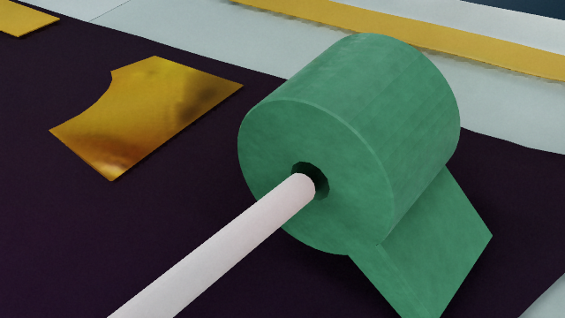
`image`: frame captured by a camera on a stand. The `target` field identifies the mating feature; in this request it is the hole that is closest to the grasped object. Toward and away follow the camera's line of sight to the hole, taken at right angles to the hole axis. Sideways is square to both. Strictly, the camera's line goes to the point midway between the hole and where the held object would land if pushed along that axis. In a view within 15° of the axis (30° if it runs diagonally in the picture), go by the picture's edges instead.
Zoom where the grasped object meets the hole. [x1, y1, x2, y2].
[230, 150, 340, 260]
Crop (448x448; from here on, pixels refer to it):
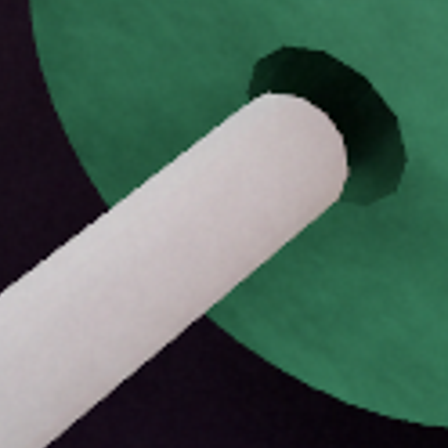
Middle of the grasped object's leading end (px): x=300, y=144
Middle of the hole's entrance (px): x=326, y=126
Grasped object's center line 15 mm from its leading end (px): x=168, y=251
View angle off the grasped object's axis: 44.3°
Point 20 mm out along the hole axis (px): x=149, y=300
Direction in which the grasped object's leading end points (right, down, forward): [0.56, -0.41, 0.71]
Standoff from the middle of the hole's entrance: 2.3 mm
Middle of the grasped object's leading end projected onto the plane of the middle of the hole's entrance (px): x=319, y=125
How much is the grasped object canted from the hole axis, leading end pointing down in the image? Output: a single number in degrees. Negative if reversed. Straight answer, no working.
3.8
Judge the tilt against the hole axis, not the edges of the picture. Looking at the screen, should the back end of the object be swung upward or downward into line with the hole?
downward
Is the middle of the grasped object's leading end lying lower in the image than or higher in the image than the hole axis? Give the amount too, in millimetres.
0.3 mm higher
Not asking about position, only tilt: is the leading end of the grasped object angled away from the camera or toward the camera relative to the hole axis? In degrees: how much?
6.1° away
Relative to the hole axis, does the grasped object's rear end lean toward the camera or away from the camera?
Toward
